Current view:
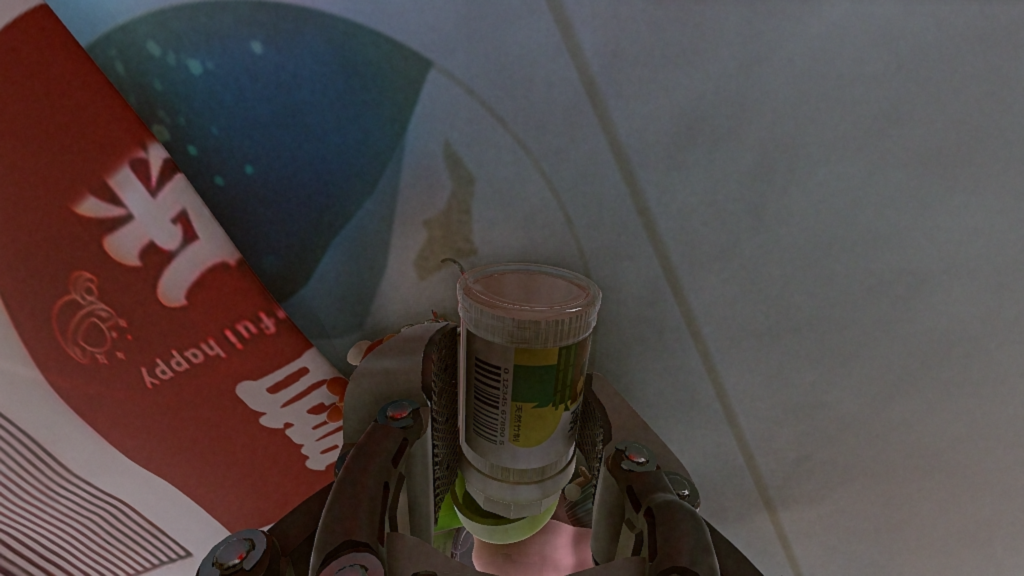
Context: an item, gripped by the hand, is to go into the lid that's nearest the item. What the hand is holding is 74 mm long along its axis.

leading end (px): [514, 470]
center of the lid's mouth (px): [503, 472]
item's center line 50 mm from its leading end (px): [523, 353]
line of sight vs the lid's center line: 44 degrees
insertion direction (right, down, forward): [0.18, 0.92, 0.34]
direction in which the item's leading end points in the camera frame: [-0.06, 0.93, 0.35]
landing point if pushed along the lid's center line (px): [517, 483]
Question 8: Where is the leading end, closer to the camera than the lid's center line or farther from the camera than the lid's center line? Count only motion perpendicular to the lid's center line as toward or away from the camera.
closer
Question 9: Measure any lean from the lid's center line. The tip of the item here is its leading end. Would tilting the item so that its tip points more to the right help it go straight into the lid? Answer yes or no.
yes
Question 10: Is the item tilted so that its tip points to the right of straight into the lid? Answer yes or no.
no
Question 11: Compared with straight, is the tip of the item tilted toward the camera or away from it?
The tip is tilted 3° away from the camera.
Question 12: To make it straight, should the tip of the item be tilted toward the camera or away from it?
The tip should be tilted 3° toward the camera.
